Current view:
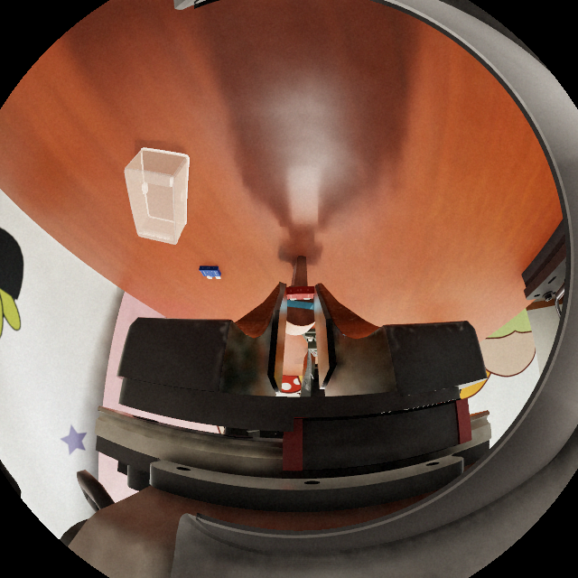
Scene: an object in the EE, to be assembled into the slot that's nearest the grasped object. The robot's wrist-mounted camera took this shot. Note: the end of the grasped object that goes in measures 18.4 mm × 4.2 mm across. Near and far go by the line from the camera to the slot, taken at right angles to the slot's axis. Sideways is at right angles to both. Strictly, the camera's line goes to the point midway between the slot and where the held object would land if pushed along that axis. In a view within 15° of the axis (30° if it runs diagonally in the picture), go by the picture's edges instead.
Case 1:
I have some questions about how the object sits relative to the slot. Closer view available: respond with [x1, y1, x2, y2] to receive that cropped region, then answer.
[250, 260, 350, 360]
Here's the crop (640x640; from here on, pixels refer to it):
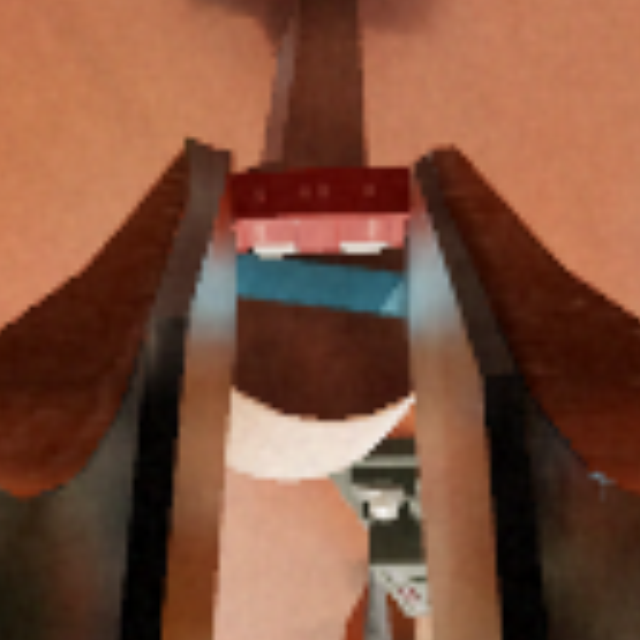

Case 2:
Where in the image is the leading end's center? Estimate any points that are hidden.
x=319, y=250

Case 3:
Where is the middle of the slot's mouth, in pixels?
x=319, y=284

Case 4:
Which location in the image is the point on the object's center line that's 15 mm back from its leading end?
x=315, y=207

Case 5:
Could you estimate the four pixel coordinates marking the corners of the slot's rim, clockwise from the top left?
x=236, y=253, x=401, y=275, x=401, y=314, x=233, y=293

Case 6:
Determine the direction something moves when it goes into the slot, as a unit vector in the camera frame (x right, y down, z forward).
[-0.17, 0.45, 0.87]

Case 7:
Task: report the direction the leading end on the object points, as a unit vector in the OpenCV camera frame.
[0.07, 0.34, 0.94]

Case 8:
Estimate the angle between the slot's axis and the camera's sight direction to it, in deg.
27°

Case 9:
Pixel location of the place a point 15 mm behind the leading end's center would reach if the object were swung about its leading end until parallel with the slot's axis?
x=349, y=190

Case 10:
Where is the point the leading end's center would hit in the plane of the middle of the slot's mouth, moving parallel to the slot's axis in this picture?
x=316, y=256

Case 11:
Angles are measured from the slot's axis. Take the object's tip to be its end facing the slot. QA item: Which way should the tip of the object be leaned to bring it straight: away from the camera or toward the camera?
The tip should be leaned 13° toward the camera.

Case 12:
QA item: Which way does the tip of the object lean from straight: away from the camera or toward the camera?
The tip leans 13° away from the camera.

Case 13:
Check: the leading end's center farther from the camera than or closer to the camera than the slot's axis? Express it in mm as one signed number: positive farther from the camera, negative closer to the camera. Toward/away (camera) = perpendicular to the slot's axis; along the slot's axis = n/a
3.0

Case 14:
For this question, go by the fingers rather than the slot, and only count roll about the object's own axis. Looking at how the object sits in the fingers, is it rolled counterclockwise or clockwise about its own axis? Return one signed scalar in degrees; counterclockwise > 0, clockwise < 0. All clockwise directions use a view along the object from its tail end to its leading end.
1

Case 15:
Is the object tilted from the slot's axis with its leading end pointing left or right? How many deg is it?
right, 9°

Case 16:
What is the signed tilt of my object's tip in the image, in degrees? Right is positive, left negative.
9°

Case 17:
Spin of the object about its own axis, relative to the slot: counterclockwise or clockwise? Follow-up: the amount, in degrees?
counterclockwise, 5°

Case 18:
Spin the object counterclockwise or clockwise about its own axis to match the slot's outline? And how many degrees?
clockwise, 5°
